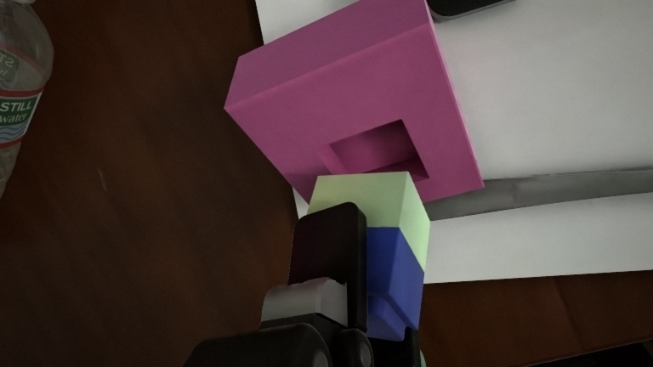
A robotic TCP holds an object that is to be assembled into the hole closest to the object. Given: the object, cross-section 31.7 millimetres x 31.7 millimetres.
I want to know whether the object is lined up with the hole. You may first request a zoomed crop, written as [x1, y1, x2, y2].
[260, 80, 470, 290]
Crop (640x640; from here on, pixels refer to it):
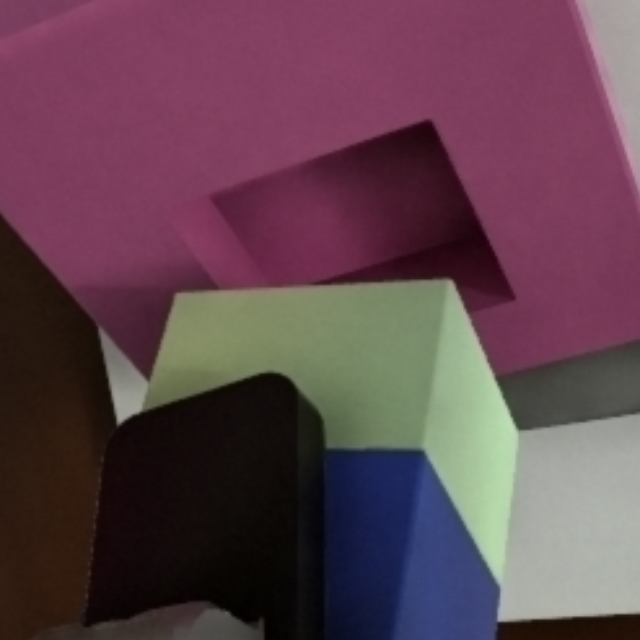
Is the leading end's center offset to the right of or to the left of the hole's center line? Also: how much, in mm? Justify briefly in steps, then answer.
Leading end at [352, 364], hole at [345, 256]
Gap along the axis ≈ 14.1 mm
Pushed straight in, it lands at [346, 273]
Its miss has a component of 0.7 px to the right
Scale that way ≈ 8.28 px/mm
Offset = 0.7 / 8.28 = 0.1 mm
=> 0.1 mm right
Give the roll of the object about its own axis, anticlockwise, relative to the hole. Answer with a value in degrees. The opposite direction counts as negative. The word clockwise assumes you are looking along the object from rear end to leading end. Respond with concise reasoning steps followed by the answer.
Across its leading end, its midline runs from [228, 366] to [489, 361]
Matched to the hole, that would run from [232, 371] to [486, 355]
So it's rolled about 4° clockwise
=> -4
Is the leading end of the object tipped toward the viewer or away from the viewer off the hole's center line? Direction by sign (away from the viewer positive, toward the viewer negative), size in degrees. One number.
-7
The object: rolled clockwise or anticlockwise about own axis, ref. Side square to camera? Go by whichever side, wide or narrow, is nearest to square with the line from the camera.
Anticlockwise
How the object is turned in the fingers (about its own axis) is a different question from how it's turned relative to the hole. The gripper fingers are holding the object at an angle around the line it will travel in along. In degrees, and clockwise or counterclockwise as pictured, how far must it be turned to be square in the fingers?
7 degrees, counterclockwise
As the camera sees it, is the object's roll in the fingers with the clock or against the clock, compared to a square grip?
with the clock
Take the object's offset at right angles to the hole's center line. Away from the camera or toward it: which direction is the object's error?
Away from the camera.
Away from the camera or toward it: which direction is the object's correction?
Toward the camera.
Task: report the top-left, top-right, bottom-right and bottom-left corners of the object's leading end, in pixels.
[174, 291], [452, 276], [519, 433], [274, 431]
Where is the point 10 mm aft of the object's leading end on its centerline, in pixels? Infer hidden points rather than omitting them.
[337, 440]
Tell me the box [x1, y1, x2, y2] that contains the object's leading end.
[174, 276, 519, 433]
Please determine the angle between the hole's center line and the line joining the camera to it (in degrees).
47
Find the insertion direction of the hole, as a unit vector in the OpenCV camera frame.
[0.03, -0.77, 0.64]
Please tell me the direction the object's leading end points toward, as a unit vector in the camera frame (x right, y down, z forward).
[0.23, -0.83, 0.51]
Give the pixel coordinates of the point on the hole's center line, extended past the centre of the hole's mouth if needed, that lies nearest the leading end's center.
[350, 347]
